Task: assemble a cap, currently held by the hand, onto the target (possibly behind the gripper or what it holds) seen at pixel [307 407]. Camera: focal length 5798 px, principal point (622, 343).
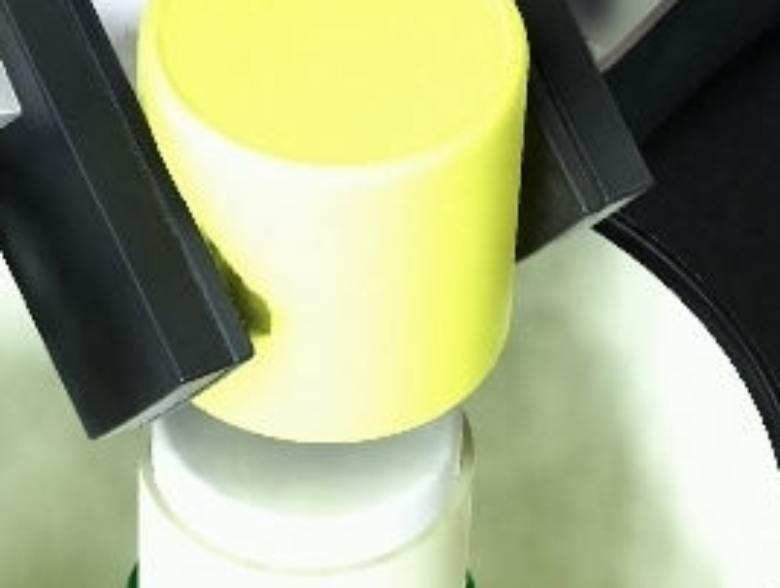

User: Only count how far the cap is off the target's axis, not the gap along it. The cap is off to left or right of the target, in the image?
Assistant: Right
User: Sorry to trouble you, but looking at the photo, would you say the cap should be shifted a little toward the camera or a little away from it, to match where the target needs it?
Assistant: toward
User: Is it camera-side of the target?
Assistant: No.
